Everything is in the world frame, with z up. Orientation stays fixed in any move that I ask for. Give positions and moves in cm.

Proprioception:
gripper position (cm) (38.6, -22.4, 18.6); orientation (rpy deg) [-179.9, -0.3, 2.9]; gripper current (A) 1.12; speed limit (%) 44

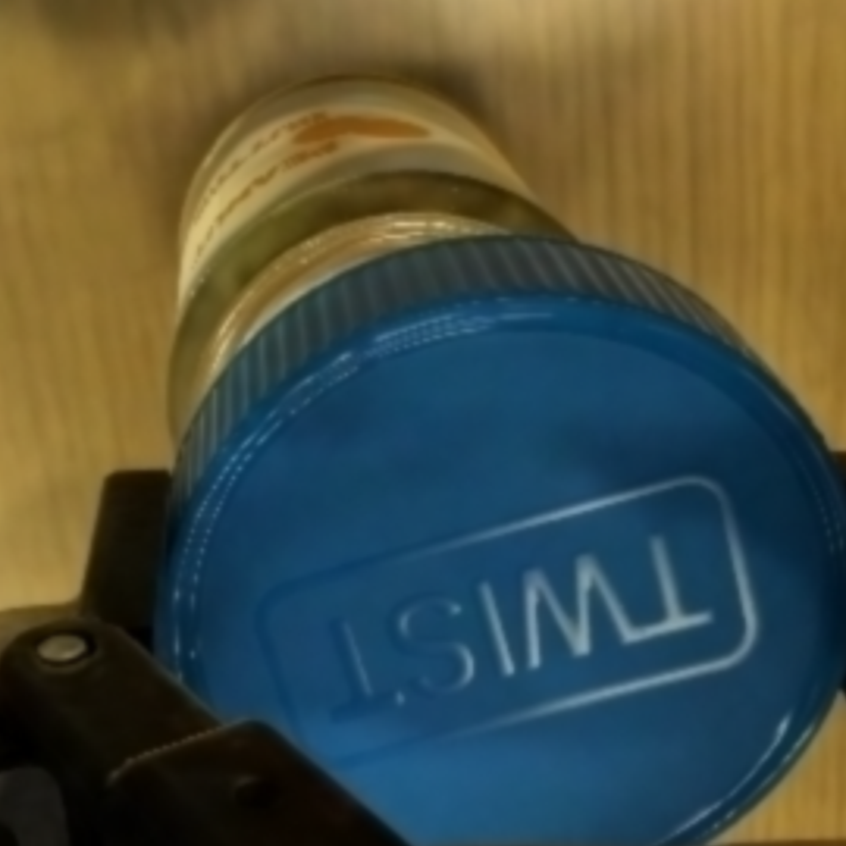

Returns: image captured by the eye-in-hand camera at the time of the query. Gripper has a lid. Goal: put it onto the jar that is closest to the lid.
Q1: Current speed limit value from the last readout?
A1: 44%
